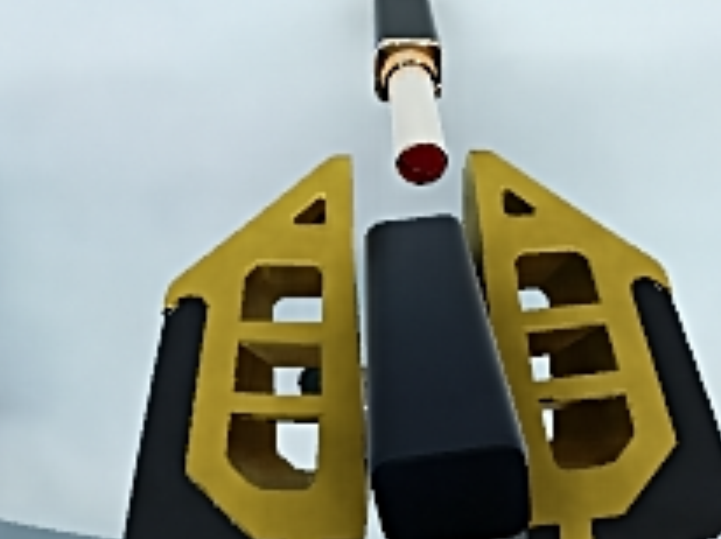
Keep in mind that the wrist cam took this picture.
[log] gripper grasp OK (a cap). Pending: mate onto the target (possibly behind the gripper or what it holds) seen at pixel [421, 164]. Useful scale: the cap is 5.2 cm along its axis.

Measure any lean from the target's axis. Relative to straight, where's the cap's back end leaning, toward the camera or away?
It's leaning toward the camera.

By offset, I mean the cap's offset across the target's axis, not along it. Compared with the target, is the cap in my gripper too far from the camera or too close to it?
It's too far from the camera.

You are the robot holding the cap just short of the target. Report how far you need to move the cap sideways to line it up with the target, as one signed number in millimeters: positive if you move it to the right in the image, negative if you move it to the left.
+2.7 mm

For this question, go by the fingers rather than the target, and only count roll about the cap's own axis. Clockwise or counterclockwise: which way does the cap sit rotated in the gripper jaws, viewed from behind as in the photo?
Counterclockwise

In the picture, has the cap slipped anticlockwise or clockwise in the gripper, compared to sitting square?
anticlockwise
